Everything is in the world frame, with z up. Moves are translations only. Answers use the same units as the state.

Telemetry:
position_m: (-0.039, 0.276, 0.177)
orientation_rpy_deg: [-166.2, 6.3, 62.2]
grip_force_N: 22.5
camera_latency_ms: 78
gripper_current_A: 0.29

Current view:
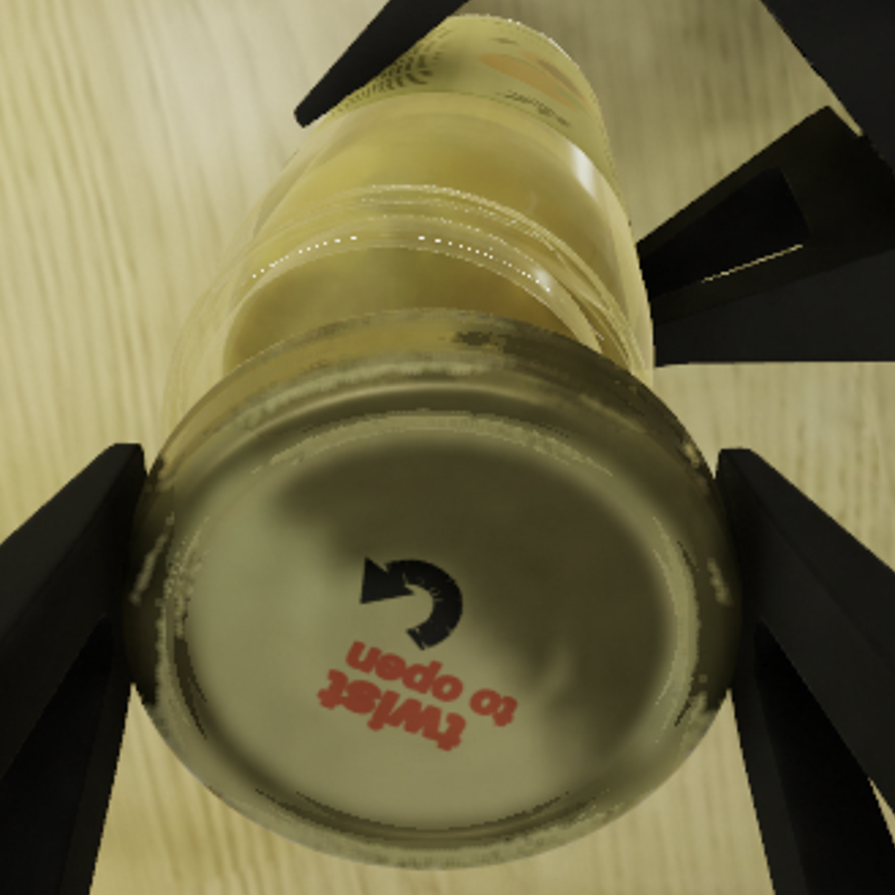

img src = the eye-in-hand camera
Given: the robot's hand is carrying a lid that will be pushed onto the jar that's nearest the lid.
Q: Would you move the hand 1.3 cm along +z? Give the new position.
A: (-0.039, 0.276, 0.190)

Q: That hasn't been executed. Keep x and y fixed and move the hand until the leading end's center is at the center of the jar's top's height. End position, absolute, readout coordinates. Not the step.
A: (-0.039, 0.276, 0.170)

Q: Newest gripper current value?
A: 0.29 A
